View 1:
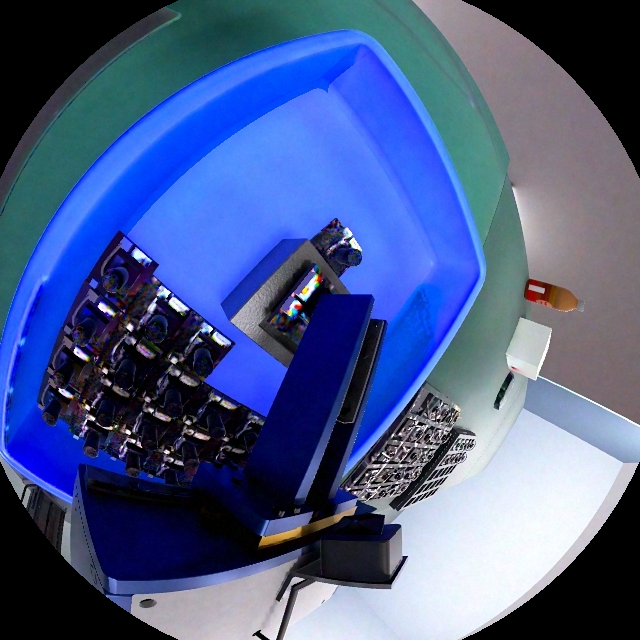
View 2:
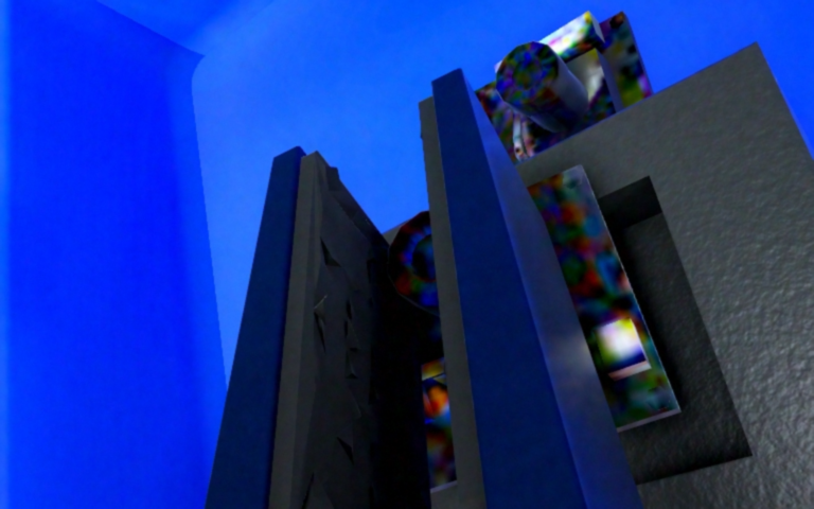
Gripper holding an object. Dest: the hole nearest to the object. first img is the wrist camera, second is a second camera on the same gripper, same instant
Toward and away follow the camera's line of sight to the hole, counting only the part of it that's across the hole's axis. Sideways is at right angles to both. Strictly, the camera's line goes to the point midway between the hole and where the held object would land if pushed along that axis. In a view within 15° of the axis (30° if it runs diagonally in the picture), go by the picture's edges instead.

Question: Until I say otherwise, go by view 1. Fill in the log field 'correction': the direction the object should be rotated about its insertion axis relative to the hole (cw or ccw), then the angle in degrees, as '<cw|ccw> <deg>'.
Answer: cw 3

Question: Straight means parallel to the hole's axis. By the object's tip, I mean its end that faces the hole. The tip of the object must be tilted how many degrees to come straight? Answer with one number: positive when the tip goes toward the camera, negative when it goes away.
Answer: -12°

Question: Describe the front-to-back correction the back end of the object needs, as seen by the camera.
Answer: Leaning toward the camera

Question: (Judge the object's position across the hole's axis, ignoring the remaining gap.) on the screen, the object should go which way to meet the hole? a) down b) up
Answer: a

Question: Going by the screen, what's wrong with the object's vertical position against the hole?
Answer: It's high

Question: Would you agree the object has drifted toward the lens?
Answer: Yes

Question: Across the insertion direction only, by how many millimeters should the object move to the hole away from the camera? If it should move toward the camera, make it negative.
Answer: +4.0 mm
